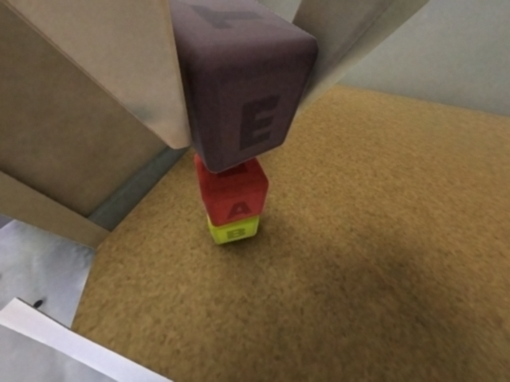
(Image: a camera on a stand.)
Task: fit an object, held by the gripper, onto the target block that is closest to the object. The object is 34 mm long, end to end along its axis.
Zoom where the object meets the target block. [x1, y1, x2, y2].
[90, 0, 360, 270]
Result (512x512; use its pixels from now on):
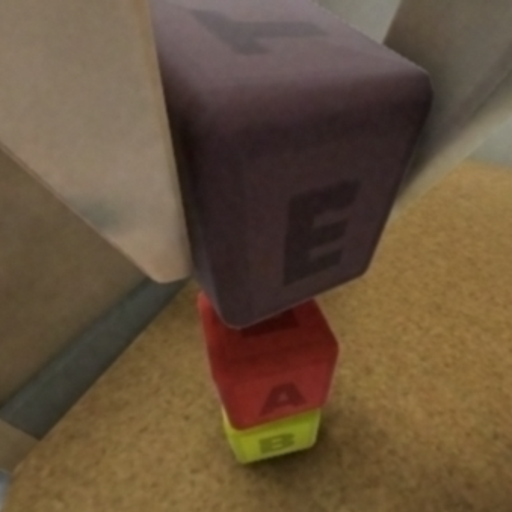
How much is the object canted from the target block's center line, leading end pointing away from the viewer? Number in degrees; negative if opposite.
7
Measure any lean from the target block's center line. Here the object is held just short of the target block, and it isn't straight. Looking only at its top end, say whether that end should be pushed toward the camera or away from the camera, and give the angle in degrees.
Away from the camera, 7°
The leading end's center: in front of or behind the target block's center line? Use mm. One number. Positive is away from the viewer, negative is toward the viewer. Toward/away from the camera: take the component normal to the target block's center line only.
-1
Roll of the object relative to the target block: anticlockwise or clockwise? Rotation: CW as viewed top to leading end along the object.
anticlockwise
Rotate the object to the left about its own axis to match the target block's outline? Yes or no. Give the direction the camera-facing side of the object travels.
yes
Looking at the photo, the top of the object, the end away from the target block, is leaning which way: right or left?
right
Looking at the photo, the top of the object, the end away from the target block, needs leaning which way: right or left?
left
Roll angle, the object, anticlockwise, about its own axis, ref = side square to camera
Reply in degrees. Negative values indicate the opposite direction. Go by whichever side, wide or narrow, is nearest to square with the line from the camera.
30
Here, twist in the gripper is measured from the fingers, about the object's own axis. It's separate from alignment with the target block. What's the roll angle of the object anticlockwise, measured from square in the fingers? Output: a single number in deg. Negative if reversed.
6
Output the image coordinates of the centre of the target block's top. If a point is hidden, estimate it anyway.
(264, 315)
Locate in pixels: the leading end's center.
(265, 254)
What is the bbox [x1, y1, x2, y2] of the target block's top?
[197, 271, 340, 375]
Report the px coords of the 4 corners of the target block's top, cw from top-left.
(197, 288), (301, 271), (340, 345), (214, 375)
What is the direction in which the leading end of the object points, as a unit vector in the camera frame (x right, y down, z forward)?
[-0.13, 0.48, 0.86]
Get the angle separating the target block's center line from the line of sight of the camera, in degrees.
45
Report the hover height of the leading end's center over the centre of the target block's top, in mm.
20
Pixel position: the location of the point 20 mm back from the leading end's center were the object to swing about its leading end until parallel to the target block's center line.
(258, 148)
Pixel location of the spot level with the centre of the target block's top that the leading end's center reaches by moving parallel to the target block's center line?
(270, 316)
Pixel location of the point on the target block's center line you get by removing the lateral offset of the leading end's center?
(259, 252)
